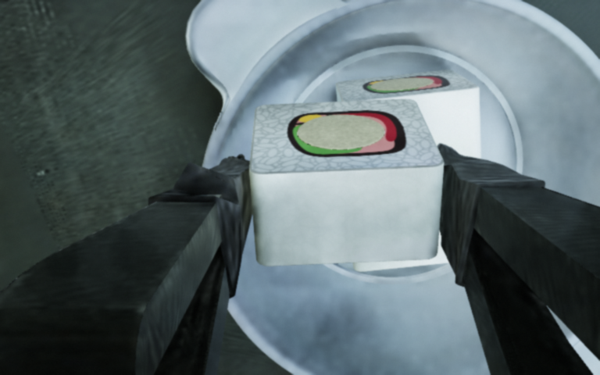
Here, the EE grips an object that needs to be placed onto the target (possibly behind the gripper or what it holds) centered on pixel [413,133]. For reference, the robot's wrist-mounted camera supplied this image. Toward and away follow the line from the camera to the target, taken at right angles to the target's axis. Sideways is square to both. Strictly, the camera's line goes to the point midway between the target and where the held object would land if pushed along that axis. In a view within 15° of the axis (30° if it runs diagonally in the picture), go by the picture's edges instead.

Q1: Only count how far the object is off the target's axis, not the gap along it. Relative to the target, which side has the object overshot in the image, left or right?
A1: Left
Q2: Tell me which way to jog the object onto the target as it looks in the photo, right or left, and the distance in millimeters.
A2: Right, 21.6 millimeters
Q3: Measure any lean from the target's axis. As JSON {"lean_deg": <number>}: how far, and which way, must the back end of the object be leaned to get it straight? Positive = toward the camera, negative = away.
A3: {"lean_deg": 9}
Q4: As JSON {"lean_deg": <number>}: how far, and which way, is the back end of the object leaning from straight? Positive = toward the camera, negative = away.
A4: {"lean_deg": -9}
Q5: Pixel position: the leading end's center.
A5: x=333, y=151
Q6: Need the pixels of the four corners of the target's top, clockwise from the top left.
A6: x=344, y=102, x=477, y=86, x=479, y=163, x=351, y=178
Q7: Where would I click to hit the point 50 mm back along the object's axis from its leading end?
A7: x=349, y=252
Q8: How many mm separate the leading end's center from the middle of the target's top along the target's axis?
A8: 3.6 mm
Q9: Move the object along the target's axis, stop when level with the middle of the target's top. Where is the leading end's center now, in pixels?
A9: x=332, y=147
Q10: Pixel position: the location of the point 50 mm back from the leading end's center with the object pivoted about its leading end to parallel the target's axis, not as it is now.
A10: x=347, y=215
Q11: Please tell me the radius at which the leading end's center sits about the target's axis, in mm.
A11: 22.5 mm
